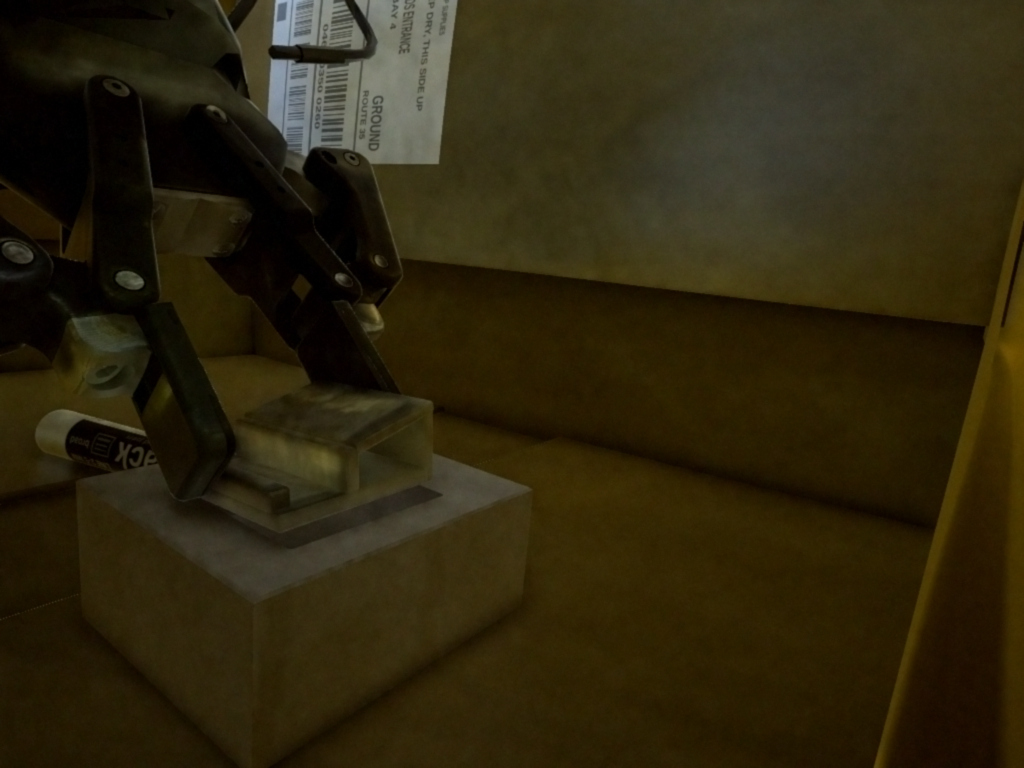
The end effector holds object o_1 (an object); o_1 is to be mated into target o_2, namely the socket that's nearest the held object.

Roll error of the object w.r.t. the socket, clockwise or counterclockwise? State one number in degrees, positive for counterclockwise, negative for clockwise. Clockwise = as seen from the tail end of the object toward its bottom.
0

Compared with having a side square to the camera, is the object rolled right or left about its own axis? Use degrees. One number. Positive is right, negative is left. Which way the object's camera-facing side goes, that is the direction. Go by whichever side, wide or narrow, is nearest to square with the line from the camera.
35

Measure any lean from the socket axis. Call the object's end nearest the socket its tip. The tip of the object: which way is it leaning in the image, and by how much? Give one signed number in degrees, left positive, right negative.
-3°

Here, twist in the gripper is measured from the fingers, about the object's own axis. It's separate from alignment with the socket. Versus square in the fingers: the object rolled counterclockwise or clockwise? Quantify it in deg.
0°

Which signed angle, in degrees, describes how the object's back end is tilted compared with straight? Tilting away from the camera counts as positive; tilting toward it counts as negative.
+3°

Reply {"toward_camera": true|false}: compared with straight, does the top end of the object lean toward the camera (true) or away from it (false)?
{"toward_camera": false}

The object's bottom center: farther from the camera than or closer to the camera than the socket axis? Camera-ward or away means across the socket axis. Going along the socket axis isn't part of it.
closer

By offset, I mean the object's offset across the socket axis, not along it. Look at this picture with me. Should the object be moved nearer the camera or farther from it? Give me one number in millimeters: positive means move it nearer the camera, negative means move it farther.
-1.7 mm
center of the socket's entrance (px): [313, 489]
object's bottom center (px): [304, 483]
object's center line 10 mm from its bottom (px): [303, 441]
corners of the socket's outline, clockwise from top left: [175, 484], [330, 449], [444, 495], [290, 550]
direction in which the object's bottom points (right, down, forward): [-0.02, 0.98, 0.18]
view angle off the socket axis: 68°
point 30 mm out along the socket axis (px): [317, 366]
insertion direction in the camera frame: [-0.09, 0.97, 0.20]
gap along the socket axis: 2.3 mm
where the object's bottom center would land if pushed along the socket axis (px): [304, 492]
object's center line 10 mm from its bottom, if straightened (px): [306, 442]
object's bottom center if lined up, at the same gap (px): [314, 480]
